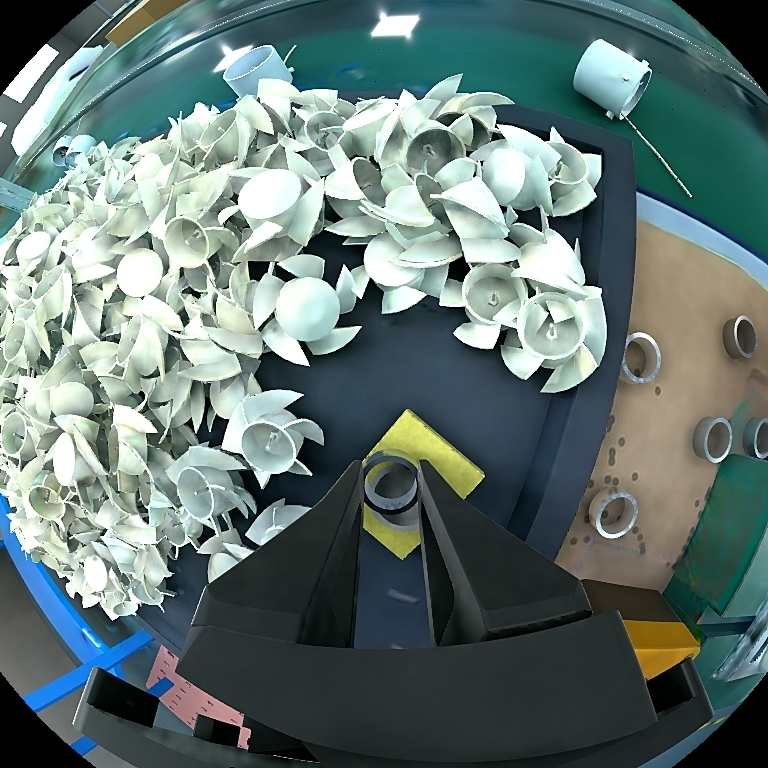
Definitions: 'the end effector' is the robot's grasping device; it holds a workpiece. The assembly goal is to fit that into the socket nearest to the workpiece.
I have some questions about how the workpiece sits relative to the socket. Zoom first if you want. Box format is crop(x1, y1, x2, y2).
crop(300, 380, 500, 580)
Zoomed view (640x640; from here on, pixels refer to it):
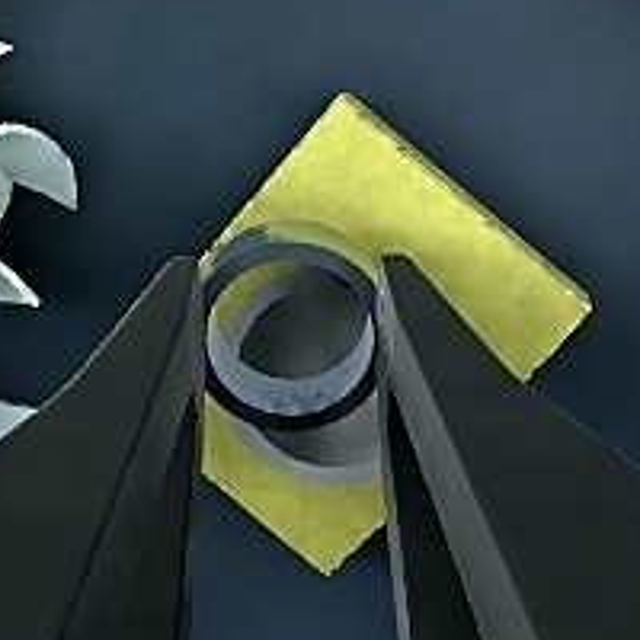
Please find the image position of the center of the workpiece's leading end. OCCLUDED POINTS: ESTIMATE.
[291, 309]
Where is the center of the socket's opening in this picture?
[330, 379]
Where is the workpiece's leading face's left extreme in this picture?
[197, 309]
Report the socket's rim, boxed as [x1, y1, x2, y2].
[236, 286, 427, 467]
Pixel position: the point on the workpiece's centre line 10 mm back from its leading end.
[290, 336]
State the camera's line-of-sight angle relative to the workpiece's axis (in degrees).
18°
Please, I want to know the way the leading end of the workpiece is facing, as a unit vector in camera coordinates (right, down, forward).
[0.04, -0.04, 1.00]
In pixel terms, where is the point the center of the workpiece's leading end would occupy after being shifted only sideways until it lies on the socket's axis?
[324, 389]
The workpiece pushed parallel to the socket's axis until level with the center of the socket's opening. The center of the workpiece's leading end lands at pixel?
[298, 301]
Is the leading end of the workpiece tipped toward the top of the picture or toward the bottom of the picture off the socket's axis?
up
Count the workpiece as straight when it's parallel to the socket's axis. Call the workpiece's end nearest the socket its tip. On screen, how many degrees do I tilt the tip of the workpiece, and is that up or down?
4°, down
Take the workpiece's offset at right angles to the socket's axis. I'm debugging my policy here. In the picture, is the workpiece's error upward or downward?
Upward
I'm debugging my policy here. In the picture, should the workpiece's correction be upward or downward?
Downward
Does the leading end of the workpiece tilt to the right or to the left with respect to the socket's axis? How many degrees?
left, 10°
